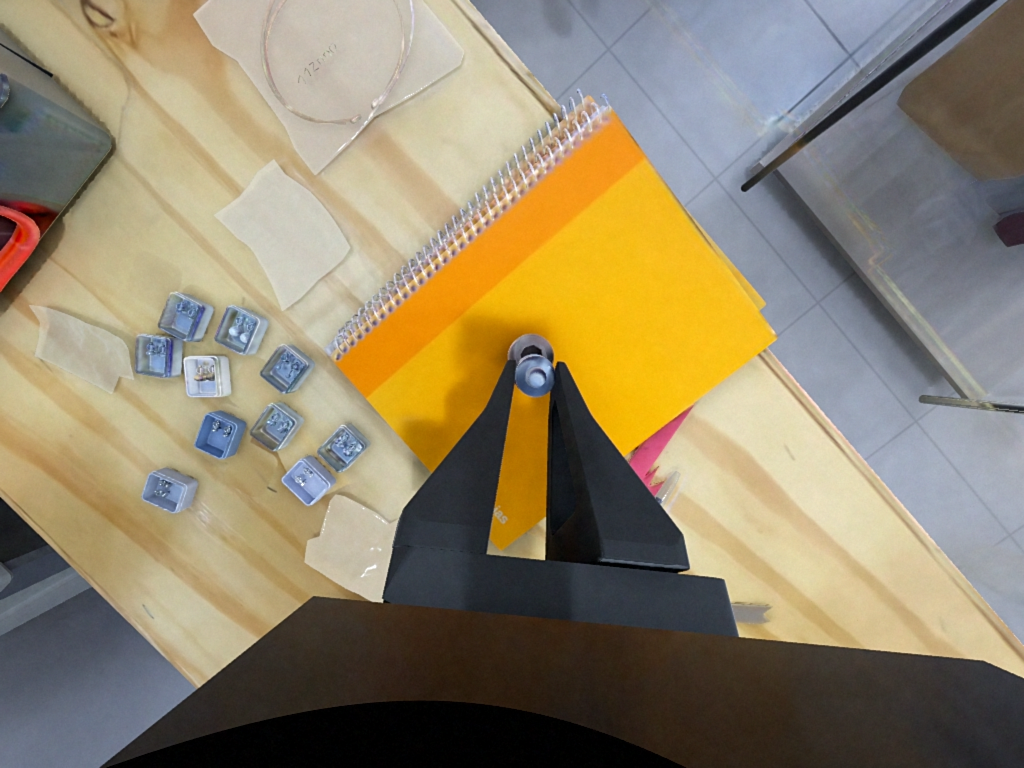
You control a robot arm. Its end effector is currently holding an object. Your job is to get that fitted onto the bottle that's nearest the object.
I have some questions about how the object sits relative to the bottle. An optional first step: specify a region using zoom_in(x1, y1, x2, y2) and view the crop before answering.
zoom_in(480, 330, 590, 440)
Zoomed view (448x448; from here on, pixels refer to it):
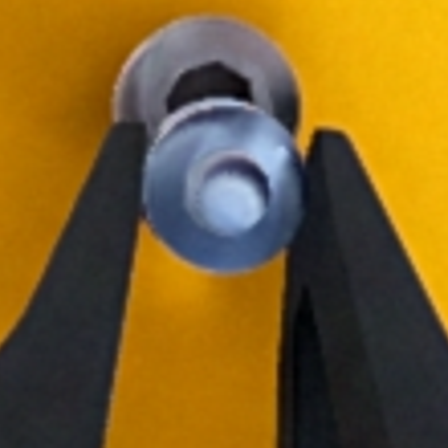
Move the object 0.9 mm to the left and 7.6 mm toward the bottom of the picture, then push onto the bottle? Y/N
No. That move goes the wrong way. Move the object 0.9 mm to the left and 7.6 mm toward the top of the picture. Then guide it straight on.
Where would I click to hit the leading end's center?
(220, 183)
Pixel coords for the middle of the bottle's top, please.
(211, 107)
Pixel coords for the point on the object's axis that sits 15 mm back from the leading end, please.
(230, 192)
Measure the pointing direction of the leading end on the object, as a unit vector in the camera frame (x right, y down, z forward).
[0.01, -0.08, 1.00]
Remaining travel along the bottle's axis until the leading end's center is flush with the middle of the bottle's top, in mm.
Can't tell exactly from nearly end-on: about 0 to 5 mm. A side view would settle it.
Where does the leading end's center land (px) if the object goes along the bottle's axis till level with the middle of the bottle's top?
(219, 182)
